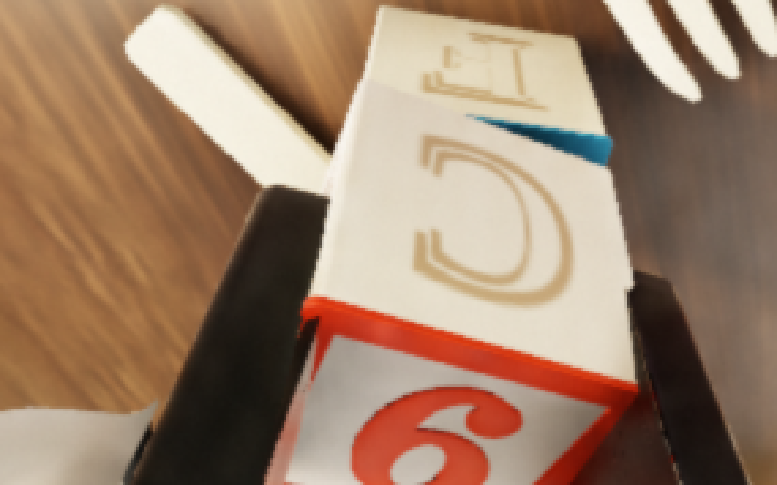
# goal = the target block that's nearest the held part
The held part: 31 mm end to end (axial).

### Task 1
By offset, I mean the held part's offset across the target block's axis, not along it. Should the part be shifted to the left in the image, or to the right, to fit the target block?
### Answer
It should be shifted to the right.

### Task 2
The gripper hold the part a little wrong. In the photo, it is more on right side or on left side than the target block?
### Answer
Left side

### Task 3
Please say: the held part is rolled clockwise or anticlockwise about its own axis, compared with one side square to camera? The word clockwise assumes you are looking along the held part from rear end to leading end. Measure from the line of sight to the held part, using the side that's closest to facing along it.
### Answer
clockwise

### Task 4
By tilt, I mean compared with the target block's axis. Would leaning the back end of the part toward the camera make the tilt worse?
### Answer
No

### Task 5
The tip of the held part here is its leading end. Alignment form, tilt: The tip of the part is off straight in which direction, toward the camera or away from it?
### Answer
The tip is off straight by 7° toward the camera.

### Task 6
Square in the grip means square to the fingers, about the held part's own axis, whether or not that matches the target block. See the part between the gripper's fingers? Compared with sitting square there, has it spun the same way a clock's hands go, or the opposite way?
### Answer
It has spun the same way as a clock's hands, by 6°.

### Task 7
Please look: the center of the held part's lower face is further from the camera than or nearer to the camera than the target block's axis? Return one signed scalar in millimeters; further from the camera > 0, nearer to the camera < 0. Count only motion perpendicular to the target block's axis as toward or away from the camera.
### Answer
-2

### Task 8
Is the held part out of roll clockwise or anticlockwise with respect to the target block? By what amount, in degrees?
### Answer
clockwise, 13°

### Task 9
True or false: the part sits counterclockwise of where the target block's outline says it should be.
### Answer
False.

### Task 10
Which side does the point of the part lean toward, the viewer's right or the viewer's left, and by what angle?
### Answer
The viewer's right, 2°

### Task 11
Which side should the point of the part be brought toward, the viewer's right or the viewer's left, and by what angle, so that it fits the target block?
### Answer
The viewer's left, 2°

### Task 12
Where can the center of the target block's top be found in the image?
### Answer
(465, 224)

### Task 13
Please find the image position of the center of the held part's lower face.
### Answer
(442, 219)

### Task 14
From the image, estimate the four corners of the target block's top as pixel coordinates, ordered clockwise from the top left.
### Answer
(353, 99), (615, 139), (555, 324), (336, 297)

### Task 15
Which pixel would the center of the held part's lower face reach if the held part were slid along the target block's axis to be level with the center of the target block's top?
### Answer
(442, 208)
